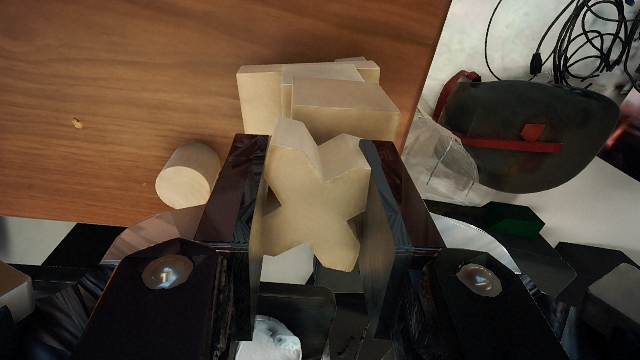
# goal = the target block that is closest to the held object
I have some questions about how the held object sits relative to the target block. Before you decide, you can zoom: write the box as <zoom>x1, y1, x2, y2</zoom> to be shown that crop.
<zoom>180, 50, 460, 330</zoom>
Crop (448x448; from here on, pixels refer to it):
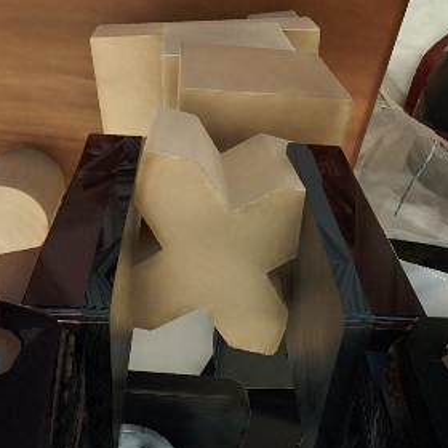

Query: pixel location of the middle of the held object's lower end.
(208, 191)

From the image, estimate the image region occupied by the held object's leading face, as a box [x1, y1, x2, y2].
[123, 103, 298, 268]

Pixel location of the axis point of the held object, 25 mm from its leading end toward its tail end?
(215, 262)

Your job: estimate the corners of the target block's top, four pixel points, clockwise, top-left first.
(178, 86), (356, 99), (323, 242), (171, 236)

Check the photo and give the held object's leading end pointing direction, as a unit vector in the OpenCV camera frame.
[-0.06, -0.38, 0.92]

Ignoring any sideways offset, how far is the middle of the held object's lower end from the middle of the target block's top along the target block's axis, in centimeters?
0.54 cm

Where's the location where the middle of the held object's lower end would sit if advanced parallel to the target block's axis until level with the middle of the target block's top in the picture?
(207, 176)

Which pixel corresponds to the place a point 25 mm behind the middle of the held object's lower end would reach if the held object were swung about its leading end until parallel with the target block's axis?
(216, 288)

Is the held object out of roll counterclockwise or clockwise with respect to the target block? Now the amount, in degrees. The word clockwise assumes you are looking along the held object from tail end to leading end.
clockwise, 11.3°

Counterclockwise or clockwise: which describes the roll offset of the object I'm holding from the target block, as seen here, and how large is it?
Clockwise, 11.3°.

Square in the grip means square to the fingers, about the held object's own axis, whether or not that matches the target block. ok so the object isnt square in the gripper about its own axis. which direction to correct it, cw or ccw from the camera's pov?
ccw

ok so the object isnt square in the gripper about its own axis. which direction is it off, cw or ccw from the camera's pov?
cw

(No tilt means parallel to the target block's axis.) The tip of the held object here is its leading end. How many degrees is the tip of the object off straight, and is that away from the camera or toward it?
9.1°, away from the camera

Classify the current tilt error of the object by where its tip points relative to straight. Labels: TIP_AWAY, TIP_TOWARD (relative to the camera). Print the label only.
TIP_AWAY

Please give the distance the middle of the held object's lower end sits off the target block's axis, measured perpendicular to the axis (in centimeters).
0.90 cm
